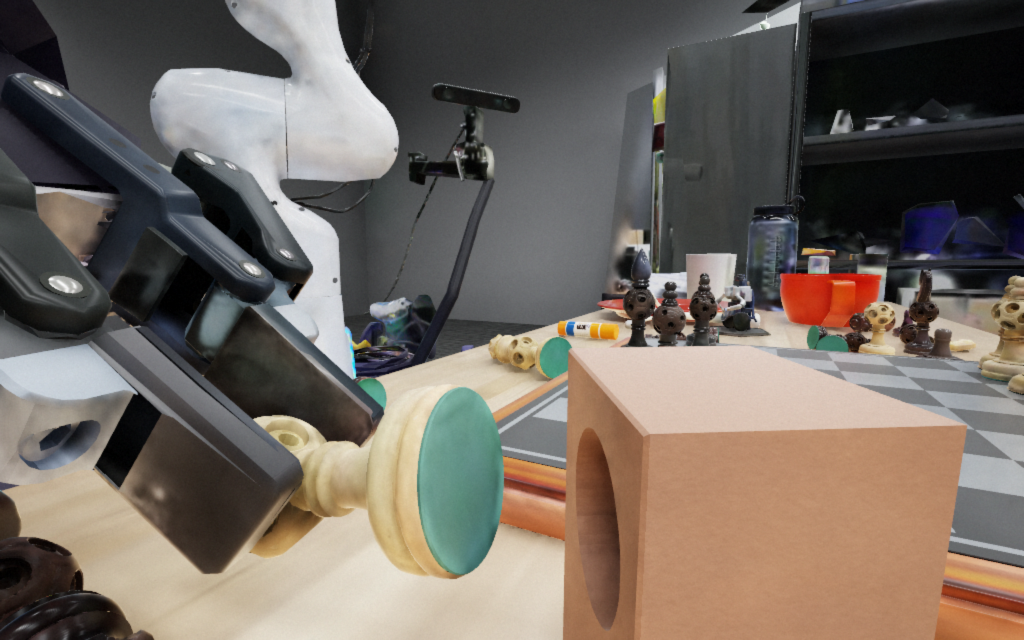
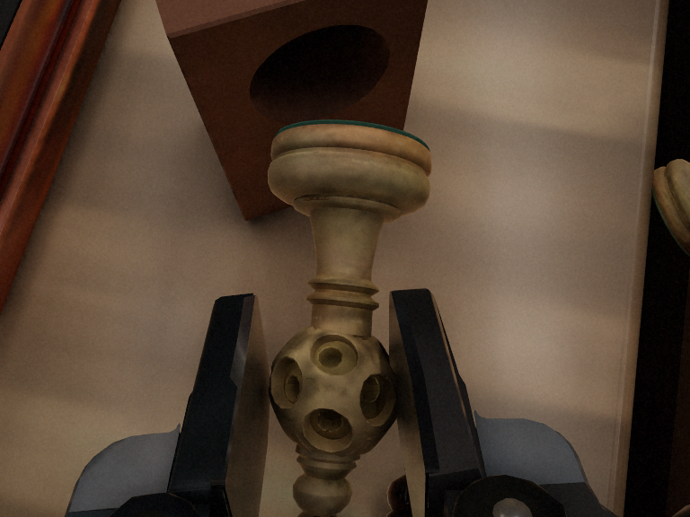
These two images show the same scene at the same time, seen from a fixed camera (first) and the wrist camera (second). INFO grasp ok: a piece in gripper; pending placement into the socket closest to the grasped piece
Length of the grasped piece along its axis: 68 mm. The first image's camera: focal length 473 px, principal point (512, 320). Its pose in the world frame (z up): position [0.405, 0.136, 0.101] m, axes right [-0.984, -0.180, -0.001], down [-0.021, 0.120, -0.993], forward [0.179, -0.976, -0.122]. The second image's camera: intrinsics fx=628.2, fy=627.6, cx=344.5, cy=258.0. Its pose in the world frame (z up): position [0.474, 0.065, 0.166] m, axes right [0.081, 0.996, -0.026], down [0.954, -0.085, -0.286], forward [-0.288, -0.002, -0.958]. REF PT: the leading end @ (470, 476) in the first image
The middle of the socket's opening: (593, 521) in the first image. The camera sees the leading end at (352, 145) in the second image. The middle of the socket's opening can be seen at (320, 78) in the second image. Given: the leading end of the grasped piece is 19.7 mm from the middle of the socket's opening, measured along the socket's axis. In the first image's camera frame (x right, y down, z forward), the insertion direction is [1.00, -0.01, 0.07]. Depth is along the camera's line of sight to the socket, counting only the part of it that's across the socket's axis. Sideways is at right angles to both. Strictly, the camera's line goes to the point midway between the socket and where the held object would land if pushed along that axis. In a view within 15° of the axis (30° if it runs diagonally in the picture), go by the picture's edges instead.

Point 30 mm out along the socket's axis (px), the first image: (405, 529)
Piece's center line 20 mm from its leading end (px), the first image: (366, 477)
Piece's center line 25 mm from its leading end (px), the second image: (340, 289)
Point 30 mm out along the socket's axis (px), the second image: (372, 215)
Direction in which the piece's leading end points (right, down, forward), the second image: [0.08, -0.99, 0.12]
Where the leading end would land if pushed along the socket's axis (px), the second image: (316, 53)
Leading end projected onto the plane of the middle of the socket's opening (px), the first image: (594, 472)

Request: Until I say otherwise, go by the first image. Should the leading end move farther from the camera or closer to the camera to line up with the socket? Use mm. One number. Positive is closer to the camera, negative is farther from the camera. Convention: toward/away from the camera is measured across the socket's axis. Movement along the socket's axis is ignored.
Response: -4

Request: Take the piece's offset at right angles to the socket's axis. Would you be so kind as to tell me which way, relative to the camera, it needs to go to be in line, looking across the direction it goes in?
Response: Away from the camera

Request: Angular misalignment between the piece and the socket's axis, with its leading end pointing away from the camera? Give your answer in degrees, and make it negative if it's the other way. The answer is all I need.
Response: -26

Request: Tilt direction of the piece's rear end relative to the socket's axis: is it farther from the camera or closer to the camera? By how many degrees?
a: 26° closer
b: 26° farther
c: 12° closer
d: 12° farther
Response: b

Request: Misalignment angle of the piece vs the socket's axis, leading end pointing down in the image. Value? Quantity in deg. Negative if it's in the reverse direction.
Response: +3

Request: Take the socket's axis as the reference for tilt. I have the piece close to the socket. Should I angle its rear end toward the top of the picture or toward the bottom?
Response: Bottom

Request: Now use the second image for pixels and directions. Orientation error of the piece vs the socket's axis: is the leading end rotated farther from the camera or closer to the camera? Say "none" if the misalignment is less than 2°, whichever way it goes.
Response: Closer

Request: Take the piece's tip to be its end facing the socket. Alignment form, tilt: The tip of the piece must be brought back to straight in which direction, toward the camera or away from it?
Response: The tip must be brought back 7° away from the camera.
